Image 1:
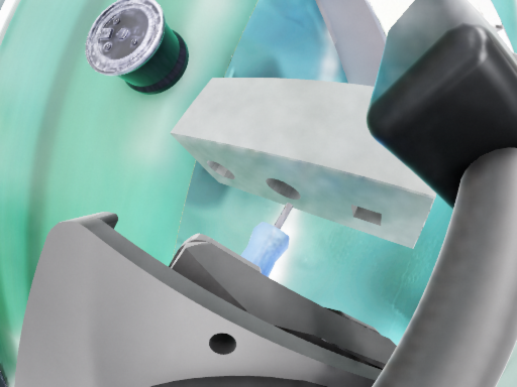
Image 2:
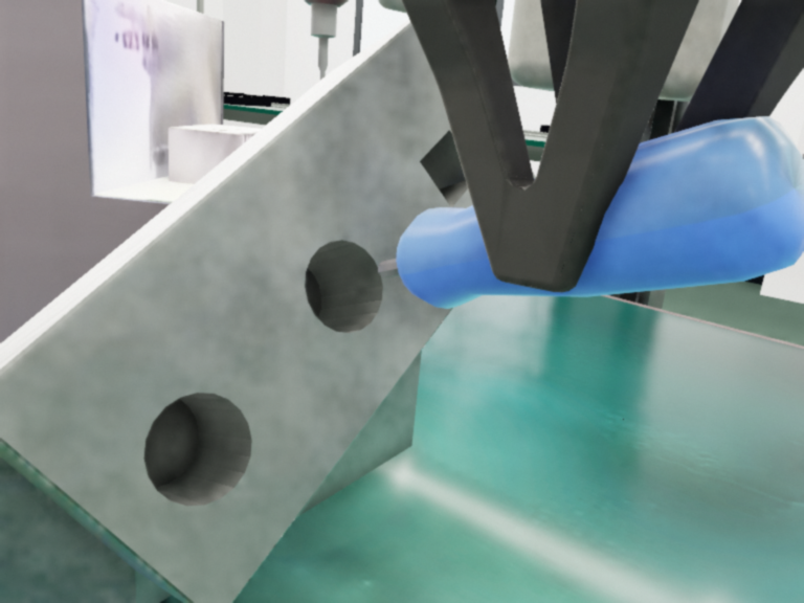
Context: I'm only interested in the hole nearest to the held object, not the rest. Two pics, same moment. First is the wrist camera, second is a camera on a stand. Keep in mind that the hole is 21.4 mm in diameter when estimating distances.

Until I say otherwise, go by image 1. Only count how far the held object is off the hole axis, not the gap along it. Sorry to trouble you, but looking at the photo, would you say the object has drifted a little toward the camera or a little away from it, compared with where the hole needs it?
toward
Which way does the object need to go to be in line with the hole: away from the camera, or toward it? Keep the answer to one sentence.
It needs to go away from the camera.
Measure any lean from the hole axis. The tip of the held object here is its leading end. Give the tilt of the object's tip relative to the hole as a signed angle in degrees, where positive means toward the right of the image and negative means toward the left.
+2°
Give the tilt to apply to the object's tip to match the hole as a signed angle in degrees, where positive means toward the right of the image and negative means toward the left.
-2°
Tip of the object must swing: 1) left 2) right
1
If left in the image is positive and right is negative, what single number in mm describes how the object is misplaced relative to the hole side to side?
-7.2 mm
